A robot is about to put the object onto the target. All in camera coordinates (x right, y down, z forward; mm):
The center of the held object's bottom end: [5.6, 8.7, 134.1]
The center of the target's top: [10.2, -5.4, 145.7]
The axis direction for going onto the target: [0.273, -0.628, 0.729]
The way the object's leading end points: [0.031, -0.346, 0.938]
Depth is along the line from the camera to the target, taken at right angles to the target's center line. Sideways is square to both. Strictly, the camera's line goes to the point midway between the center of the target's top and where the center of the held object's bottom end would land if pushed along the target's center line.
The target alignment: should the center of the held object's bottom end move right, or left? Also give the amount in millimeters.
Left, 1.2 mm
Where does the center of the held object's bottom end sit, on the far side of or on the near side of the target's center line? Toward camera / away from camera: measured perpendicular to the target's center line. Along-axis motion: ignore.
Far side
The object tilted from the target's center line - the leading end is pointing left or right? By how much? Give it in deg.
Left, 8 degrees
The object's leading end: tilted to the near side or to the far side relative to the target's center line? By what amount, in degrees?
Far side, 23 degrees
